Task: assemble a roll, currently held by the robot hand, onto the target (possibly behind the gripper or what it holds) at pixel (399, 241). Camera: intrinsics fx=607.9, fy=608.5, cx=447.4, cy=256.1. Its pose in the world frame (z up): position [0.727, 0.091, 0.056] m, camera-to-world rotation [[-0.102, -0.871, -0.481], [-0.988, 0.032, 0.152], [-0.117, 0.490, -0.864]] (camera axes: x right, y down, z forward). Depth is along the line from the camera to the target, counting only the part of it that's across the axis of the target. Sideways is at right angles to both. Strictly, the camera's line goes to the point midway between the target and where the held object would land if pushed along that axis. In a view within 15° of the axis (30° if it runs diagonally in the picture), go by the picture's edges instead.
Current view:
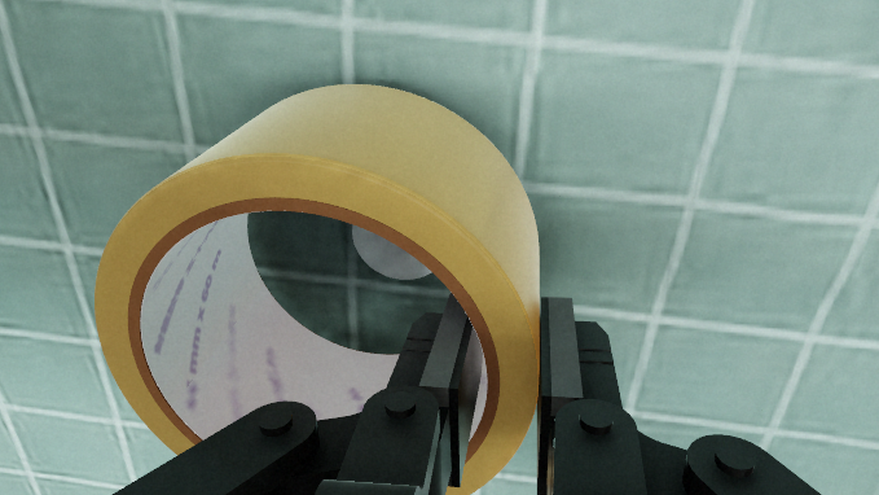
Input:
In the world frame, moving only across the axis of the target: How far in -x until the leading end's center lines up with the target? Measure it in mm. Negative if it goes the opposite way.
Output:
-1
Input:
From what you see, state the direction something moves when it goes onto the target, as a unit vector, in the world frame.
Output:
[0.00, 0.00, -1.00]
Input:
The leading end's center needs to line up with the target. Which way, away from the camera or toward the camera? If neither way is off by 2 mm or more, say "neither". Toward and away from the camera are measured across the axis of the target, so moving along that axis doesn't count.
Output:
Toward
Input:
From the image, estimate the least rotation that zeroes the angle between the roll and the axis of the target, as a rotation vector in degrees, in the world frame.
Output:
[1, -1, 0]
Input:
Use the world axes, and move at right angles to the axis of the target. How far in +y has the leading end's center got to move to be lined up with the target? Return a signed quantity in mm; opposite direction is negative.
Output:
-8
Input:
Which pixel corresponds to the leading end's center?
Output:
[372, 250]
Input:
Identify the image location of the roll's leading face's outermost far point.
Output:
[323, 365]
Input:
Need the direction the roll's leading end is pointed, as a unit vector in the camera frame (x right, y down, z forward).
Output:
[0.13, -0.48, 0.87]
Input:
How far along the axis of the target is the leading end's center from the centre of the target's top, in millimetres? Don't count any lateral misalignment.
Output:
2 mm
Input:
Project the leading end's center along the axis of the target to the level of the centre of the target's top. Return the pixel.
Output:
[373, 246]
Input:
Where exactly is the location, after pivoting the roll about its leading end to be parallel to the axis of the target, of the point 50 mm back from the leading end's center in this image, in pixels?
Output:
[319, 362]
